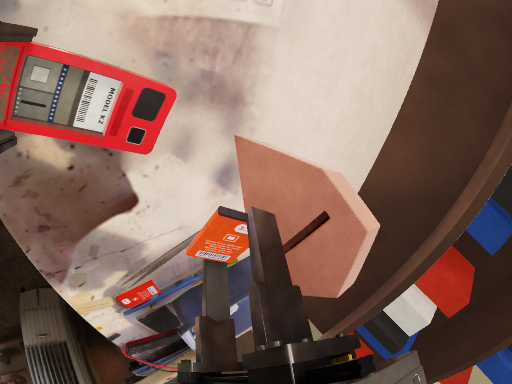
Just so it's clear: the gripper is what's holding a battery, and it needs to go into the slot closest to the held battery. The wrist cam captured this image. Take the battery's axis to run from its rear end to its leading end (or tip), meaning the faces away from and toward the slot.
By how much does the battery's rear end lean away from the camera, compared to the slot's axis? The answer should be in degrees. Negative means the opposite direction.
+11.6
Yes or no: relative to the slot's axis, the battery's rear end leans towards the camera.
No
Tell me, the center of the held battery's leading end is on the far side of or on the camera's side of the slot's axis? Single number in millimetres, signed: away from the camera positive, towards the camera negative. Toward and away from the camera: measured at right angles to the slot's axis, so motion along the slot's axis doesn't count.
+22.3
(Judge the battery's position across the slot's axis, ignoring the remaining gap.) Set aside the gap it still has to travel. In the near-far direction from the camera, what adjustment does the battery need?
Move it nearer the camera.
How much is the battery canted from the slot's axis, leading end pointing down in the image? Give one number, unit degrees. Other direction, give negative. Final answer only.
+20.0
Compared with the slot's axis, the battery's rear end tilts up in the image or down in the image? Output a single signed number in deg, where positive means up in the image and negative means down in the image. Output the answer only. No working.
+20.0
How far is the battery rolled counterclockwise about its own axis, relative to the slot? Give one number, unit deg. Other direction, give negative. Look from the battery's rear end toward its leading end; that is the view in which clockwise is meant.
-3.1
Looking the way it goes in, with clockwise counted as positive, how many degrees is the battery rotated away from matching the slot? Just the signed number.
+3.1
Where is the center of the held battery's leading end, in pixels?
(249, 244)
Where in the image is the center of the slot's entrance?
(299, 237)
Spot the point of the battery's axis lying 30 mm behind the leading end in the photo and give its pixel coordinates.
(206, 235)
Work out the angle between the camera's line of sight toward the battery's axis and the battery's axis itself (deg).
59.3 degrees
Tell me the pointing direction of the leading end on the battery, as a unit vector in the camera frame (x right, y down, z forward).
[0.83, 0.28, 0.49]
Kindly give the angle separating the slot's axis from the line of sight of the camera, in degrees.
33.2 degrees
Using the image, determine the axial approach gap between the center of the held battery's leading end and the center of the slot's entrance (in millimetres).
24.9 mm
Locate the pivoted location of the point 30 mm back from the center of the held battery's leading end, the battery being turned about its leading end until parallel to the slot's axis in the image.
(212, 251)
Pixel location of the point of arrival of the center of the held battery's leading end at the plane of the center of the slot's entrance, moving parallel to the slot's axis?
(273, 239)
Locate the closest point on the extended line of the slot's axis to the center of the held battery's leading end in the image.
(276, 243)
